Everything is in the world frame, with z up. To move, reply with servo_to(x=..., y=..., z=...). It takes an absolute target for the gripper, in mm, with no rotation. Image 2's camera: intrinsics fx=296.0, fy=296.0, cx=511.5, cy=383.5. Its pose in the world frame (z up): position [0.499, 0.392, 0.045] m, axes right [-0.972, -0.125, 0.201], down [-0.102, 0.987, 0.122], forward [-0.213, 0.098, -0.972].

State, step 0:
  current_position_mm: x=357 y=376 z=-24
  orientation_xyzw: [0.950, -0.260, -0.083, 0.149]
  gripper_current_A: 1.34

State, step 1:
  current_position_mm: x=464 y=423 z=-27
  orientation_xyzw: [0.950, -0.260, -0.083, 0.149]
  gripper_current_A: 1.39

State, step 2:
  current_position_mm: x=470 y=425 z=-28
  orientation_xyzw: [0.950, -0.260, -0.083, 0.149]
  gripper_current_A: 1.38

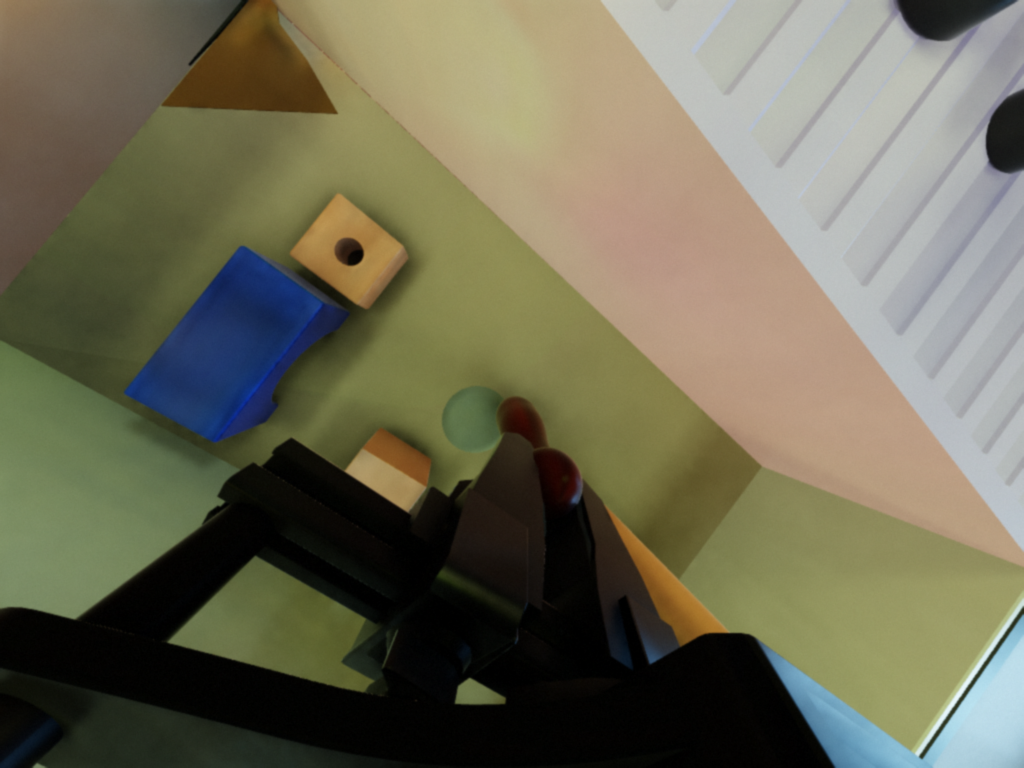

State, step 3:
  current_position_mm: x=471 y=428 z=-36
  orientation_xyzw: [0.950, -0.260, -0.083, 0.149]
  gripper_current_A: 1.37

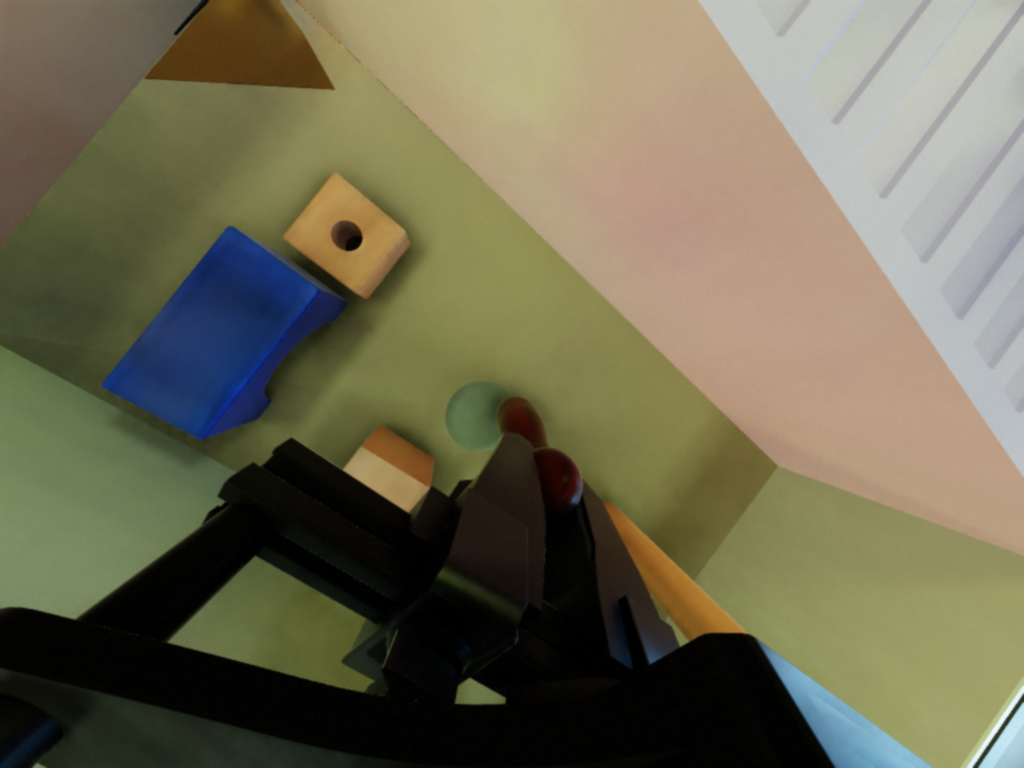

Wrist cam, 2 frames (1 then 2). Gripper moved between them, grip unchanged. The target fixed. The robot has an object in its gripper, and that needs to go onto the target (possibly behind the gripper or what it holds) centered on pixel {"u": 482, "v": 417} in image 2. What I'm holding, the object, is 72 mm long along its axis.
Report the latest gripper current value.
1.37 A
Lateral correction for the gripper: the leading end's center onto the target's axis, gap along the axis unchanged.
servo_to(x=485, y=432, z=-36)
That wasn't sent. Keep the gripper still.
servo_to(x=471, y=428, z=-36)
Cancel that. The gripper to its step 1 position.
servo_to(x=464, y=423, z=-27)
